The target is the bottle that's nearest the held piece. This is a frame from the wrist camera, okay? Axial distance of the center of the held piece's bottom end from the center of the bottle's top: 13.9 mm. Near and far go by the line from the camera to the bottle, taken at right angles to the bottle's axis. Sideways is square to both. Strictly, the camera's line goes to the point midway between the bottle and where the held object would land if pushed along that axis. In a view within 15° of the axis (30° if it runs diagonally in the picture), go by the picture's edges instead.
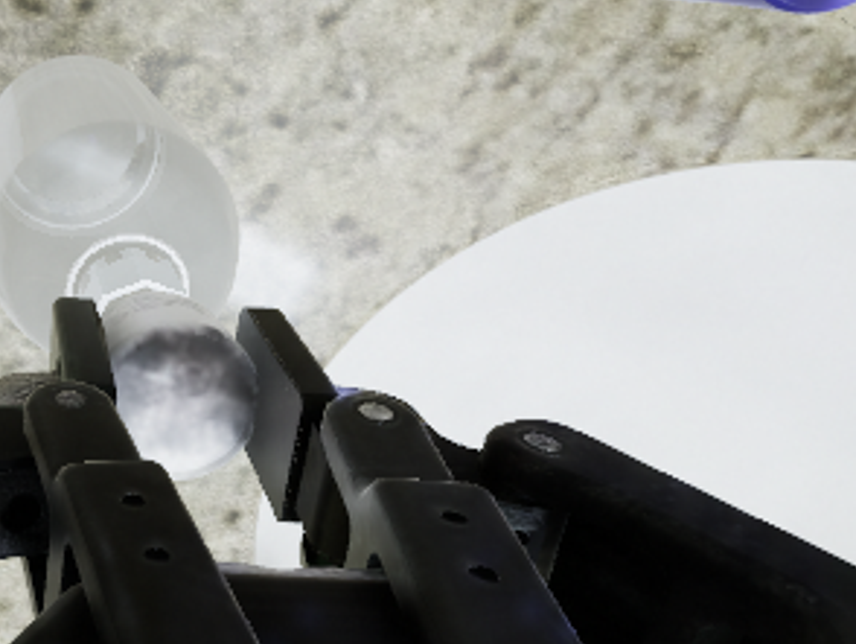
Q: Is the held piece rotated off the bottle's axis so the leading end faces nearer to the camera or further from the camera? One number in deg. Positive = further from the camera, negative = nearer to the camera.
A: 8.0
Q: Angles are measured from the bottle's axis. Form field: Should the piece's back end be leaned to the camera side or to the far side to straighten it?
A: The back end should be leaned 8.0° to the far side.
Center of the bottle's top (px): (142, 333)
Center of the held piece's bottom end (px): (155, 364)
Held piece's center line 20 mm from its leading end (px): (174, 402)
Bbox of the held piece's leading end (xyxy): [79, 291, 231, 435]
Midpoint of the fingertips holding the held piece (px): (160, 347)
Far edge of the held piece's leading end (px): (180, 431)
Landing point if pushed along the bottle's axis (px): (143, 333)
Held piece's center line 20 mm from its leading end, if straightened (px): (175, 418)
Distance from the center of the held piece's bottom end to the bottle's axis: 0.3 mm
